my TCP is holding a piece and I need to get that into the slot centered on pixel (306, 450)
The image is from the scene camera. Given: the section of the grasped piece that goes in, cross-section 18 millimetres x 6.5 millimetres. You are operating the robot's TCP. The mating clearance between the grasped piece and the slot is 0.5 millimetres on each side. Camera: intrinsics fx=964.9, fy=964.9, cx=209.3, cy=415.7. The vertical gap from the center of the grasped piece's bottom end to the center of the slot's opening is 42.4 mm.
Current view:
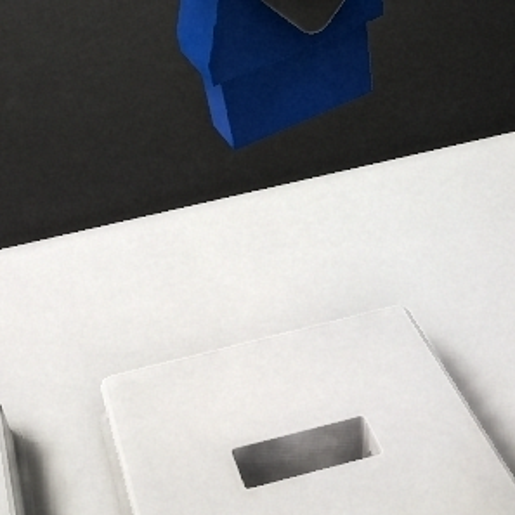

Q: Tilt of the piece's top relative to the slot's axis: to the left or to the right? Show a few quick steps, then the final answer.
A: Bottom at (292, 108)
10 mm back along its center line: (280, 29)
If it were straight, that would be at (289, 25)
The difference has a component of 9.4 px to the left
At about 9.08 px/mm, that's 9.4 / 9.08 = 1.0 mm
Its top leans asin(1.0 / 10) = 6° that way, so its bottom points to the right
Answer: left
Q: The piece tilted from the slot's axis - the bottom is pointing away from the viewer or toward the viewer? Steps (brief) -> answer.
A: If it were straight, the piece would be seen about 61° from end-on
It's seen about 57° from end-on
Its top leans 61 - 57 = 4° toward the viewer, so its bottom points away from the viewer
Answer: away
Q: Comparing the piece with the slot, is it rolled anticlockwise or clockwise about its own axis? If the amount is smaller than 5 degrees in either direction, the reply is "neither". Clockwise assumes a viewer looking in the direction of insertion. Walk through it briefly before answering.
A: Across its bottom, its midline runs from (223, 137) to (359, 79)
Matched to the slot, that would run from (220, 132) to (364, 84)
So it's rolled about 8° anticlockwise
Answer: anticlockwise
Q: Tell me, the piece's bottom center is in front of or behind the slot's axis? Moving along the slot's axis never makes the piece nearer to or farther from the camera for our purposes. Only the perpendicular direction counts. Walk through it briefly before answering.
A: Bottom at (292, 108), slot at (306, 450)
Gap along the axis ≈ 42.4 mm
Pushed straight in, it lands at (301, 366)
Its miss has a component of 84.6 px away from the viewer
Scale that way ≈ 5.02 px/mm
Offset = 84.6 / 5.02 = 16.9 mm
Answer: behind
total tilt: 7 degrees
